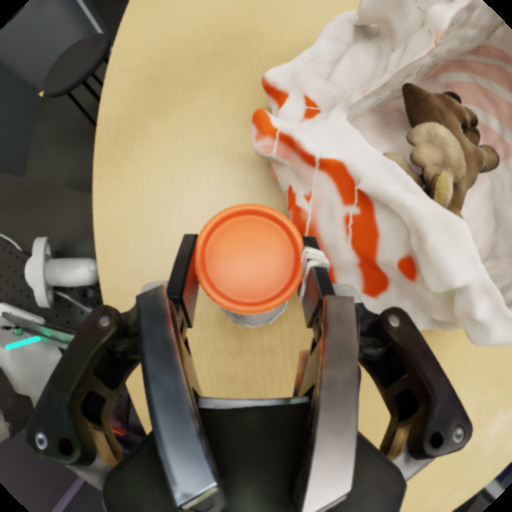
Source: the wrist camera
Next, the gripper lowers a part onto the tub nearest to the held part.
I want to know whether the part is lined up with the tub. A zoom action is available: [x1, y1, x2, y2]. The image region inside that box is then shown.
[130, 120, 390, 380]
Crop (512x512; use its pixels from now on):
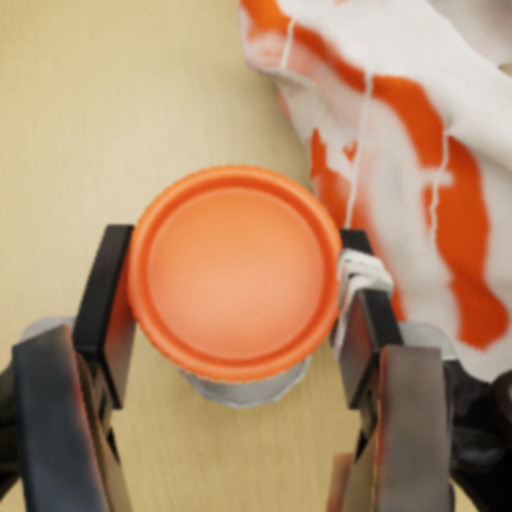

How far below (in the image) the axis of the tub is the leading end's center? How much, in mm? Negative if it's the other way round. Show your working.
Leading end at (235, 276), tub at (243, 338)
Gap along the axis ≈ 30.8 mm
Pushed straight on, it lands at (236, 275)
Its miss has a component of 63.6 px toward the top of the picture
Scale that way ≈ 3.24 px/mm
Offset = 63.6 / 3.24 = 19.6 mm
Answer: -19.6

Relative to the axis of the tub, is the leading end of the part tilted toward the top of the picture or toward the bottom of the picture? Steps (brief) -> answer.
Leading end at (235, 276)
10 mm back along its center line: (236, 265)
If it were straight, that would be at (235, 276)
The difference has a component of 10.9 px toward the top of the picture
At about 4.55 px/mm, that's 10.9 / 4.55 = 2.4 mm
Its tail end leans asin(2.4 / 10) = 14° that way, so its leading end points toward the bottom of the picture
Answer: Down
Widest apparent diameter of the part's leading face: 211 px
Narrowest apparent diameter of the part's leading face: 204 px
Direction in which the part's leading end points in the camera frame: [-0.05, 0.25, 0.97]
